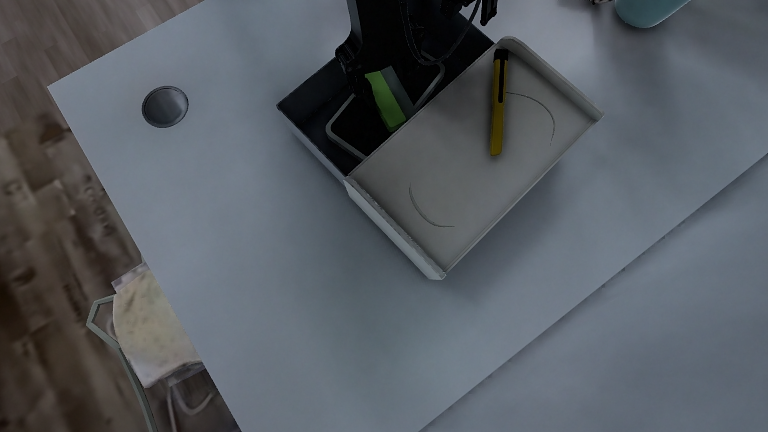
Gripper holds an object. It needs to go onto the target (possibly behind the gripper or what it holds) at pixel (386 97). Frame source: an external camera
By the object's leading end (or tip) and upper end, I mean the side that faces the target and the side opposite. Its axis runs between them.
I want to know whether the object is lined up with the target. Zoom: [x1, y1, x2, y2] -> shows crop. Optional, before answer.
[280, 10, 520, 250]
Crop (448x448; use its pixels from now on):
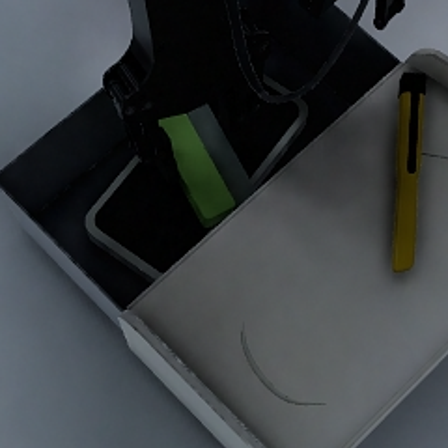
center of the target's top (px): (198, 164)
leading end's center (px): (199, 159)
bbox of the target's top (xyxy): [76, 47, 316, 291]
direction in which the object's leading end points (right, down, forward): [-0.05, 0.10, 0.99]
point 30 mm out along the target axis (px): (199, 136)
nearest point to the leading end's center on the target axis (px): (199, 157)
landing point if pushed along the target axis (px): (199, 165)
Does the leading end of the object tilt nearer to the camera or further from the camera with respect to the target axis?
further
